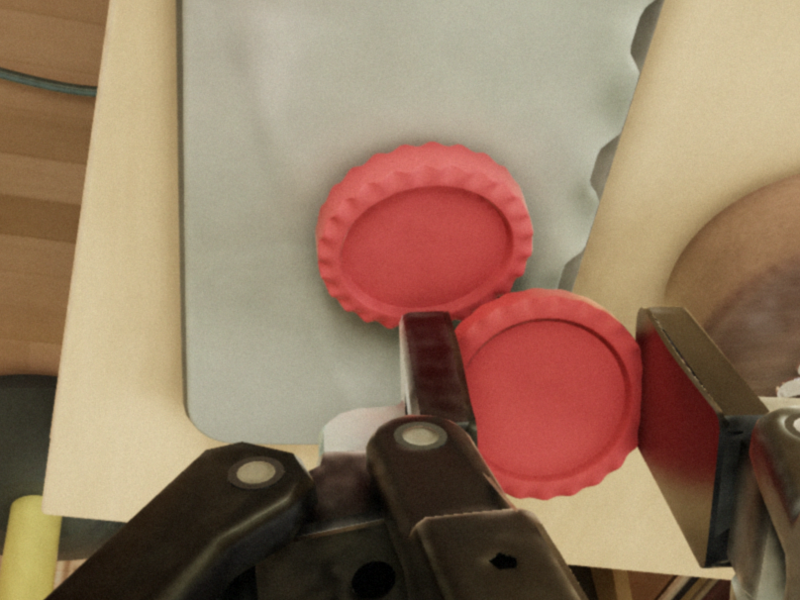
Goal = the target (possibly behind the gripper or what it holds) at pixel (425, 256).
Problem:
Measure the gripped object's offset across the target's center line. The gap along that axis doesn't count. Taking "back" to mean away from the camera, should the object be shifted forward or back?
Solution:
forward
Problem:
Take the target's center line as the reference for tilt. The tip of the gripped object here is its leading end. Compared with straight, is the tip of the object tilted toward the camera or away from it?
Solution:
The tip is tilted 29.1° away from the camera.
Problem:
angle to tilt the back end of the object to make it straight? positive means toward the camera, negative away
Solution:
-29.1°
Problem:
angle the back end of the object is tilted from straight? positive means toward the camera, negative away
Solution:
+29.1°
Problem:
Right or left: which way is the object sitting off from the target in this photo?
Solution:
right
